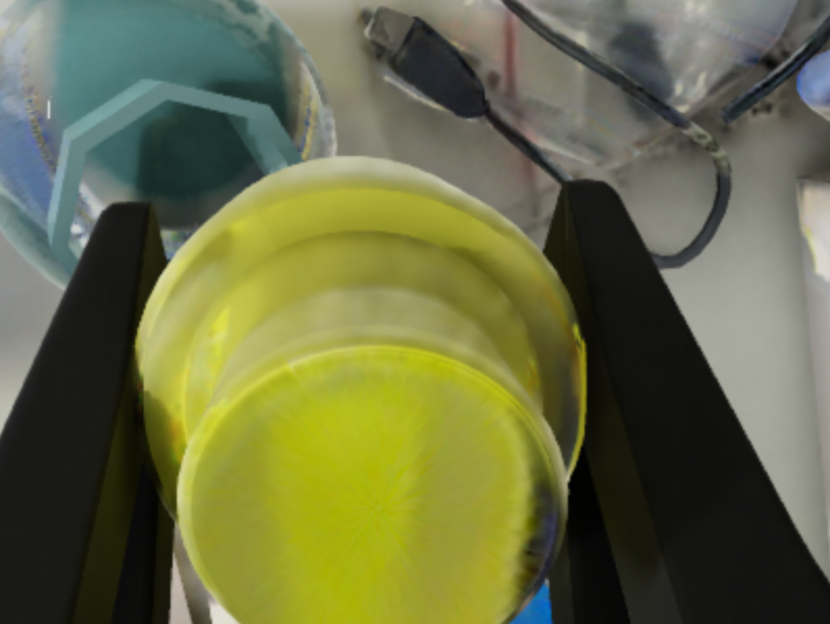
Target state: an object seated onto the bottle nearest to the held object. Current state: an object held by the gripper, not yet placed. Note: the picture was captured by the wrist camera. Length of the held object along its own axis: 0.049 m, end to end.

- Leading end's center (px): (353, 342)
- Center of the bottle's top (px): (190, 222)
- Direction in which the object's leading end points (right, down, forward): [-0.03, -0.16, 0.99]
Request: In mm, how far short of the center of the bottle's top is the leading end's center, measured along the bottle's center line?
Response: Can't tell exactly when looking along the axis: probably 4 to 17 mm. A side view would settle it.
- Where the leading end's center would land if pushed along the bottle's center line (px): (317, 311)
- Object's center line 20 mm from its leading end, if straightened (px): (424, 403)
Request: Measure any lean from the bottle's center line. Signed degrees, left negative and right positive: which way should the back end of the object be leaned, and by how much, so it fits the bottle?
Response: +12°
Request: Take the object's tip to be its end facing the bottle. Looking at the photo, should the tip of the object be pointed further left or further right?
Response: It should be pointed further left.
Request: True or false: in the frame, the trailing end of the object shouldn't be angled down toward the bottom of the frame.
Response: False
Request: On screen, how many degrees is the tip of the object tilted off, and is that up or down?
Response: 3°, down
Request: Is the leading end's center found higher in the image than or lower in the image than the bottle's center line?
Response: Lower
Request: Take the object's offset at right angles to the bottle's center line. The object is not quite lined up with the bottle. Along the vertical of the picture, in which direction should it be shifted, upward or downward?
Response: Upward
